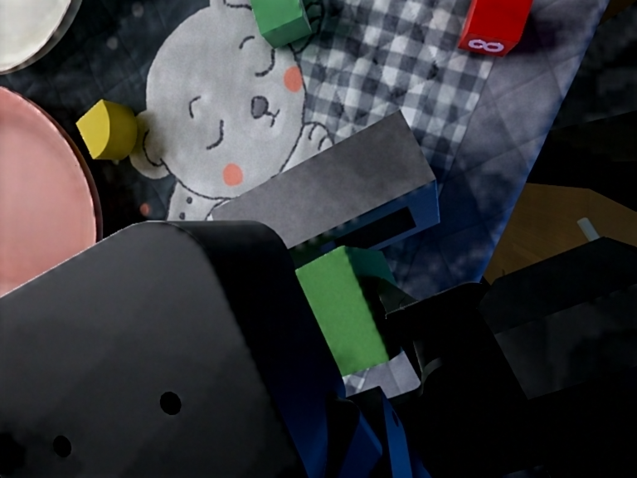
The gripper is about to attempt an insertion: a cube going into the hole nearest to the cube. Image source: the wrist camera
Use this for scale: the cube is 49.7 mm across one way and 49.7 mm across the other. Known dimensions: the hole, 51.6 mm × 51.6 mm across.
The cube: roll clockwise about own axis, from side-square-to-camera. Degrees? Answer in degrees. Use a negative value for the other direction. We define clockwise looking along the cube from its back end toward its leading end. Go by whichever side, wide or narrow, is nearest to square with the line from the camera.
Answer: -26.7

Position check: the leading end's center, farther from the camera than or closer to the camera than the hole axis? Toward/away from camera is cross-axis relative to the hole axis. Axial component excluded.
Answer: Closer

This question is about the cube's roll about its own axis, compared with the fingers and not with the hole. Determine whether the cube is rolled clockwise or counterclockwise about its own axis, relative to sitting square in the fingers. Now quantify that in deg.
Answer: 12.4 degrees counterclockwise

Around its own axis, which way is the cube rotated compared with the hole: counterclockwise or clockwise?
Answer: Counterclockwise

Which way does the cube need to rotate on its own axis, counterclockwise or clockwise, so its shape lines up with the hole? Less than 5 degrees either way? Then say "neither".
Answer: Clockwise

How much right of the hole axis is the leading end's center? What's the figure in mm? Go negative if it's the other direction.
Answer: -30

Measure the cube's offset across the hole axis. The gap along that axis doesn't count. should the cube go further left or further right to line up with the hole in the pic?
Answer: further right
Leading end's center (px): (323, 268)
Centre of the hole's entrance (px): (370, 236)
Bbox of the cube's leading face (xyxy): [257, 244, 382, 289]
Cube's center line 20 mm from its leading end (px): (337, 305)
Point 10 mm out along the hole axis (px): (376, 252)
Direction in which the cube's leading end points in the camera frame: [-0.35, -0.89, 0.28]
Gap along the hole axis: 11 mm
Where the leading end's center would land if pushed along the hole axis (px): (316, 249)
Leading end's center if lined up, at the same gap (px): (377, 254)
